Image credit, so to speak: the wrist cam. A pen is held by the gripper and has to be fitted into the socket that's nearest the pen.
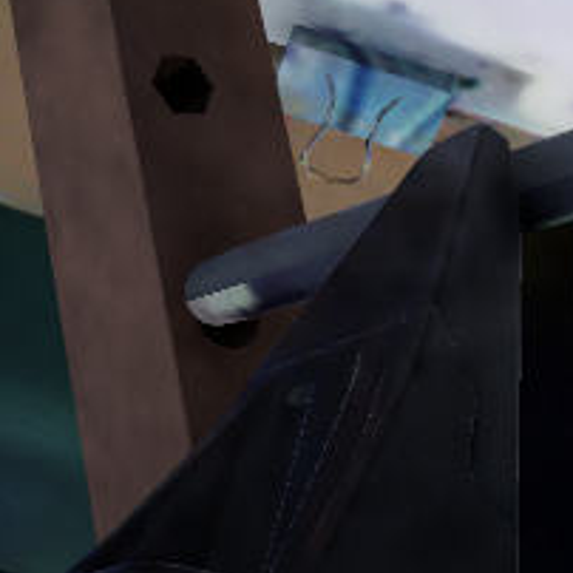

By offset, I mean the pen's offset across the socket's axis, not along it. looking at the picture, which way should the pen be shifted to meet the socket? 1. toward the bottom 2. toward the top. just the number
1
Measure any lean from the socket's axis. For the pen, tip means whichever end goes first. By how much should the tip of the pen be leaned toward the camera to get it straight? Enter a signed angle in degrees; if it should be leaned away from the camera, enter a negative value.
6°
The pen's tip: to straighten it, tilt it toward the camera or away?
Toward, by 6°.
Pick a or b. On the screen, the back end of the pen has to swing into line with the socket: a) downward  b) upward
b
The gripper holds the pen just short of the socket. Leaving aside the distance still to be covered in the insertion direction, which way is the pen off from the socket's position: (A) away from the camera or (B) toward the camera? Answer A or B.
B
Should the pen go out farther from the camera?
Yes
